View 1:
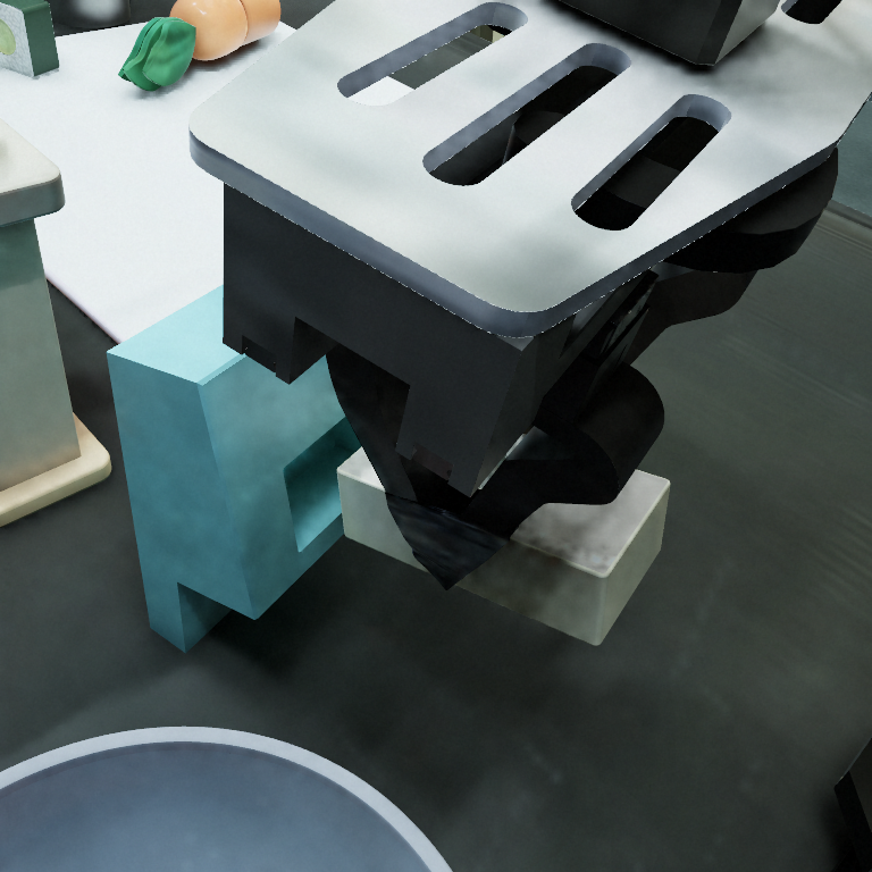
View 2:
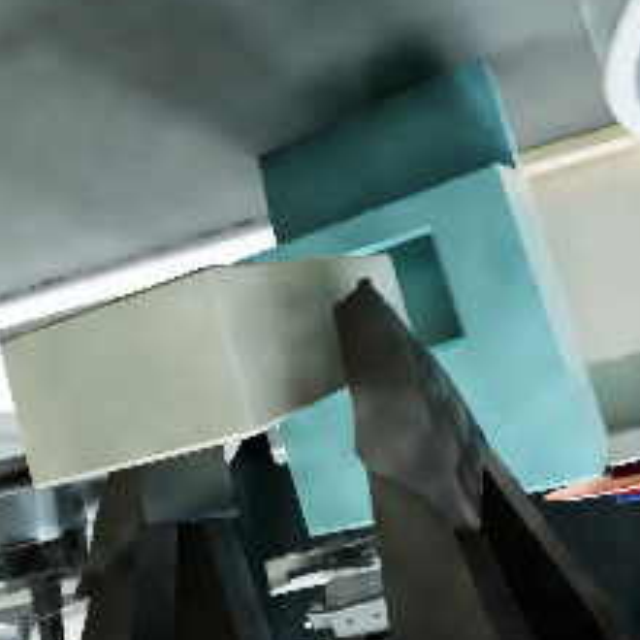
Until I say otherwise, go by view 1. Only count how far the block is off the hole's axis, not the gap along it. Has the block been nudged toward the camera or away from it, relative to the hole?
Away from it
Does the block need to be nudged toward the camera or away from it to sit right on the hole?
Toward it
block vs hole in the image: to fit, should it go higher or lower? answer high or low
low
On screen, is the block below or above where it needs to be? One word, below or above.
above
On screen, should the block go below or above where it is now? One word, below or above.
below
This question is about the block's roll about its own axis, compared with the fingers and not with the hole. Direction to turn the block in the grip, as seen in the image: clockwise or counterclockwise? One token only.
counterclockwise
